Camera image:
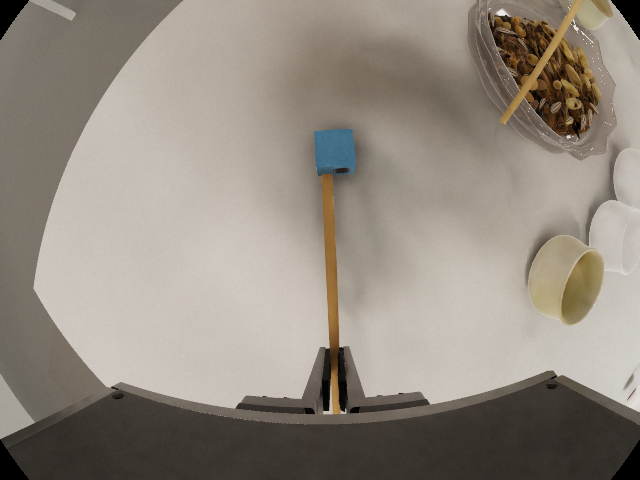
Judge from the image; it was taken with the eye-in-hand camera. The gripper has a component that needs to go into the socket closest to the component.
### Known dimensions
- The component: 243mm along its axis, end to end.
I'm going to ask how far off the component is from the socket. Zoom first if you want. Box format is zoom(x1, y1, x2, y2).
zoom(270, 120, 370, 220)
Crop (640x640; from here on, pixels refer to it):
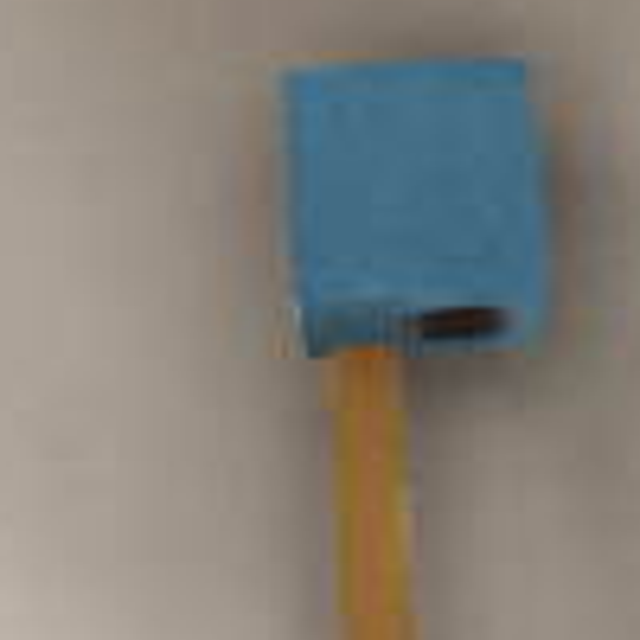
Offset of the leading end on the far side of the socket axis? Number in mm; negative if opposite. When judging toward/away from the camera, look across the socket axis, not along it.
3.0
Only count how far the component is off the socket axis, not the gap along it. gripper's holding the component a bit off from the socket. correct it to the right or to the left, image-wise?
to the right
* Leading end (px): [363, 349]
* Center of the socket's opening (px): [457, 324]
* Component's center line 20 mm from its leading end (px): [373, 549]
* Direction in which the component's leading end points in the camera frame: [-0.05, -1.00, 0.00]
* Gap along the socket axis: 1.0 mm
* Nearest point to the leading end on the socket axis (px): [457, 334]
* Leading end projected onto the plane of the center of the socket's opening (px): [362, 339]
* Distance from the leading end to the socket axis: 9.7 mm
